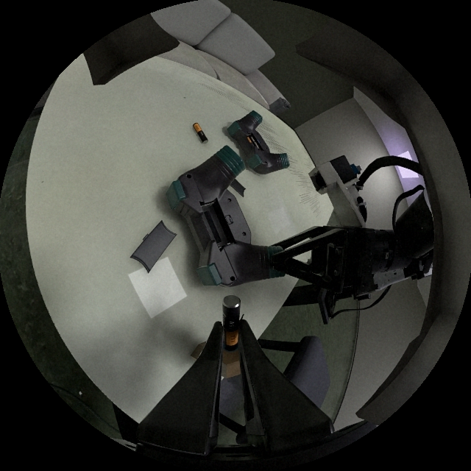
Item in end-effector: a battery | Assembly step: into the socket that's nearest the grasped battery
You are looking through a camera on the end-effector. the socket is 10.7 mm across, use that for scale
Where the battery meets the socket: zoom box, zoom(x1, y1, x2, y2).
zoom(180, 290, 280, 390)
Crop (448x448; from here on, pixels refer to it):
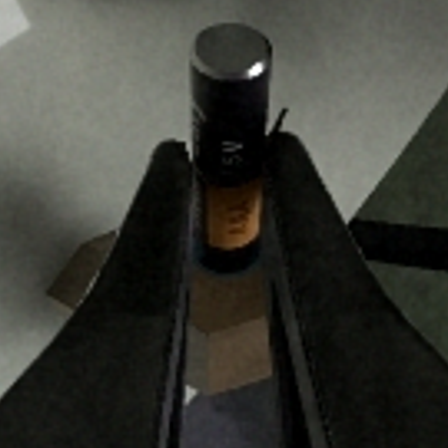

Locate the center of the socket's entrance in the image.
(226, 245)

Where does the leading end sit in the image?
(226, 233)

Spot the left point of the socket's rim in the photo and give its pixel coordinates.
(192, 244)

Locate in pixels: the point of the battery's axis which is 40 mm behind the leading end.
(230, 71)

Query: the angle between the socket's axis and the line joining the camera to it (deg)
30°

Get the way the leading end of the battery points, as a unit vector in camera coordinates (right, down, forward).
[-0.03, 0.93, 0.37]

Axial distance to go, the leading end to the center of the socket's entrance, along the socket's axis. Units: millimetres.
1 mm

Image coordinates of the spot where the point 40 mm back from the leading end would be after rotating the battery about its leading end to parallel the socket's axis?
(233, 70)

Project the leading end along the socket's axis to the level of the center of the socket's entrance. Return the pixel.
(226, 237)

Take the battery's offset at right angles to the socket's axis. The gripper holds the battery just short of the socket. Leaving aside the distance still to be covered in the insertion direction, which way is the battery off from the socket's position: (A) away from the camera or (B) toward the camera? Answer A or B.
A

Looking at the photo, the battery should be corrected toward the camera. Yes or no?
Yes

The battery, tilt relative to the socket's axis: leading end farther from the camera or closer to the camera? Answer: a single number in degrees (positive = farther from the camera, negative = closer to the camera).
0

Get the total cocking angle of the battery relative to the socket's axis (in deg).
1°
